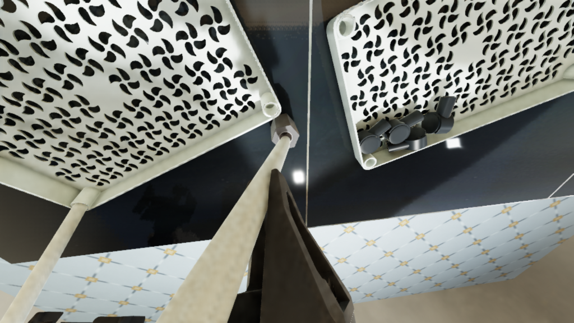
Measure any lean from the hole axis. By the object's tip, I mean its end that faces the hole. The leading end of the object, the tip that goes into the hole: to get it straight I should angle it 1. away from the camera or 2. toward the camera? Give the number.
2
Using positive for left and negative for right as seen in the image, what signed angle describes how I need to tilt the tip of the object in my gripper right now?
9.9°
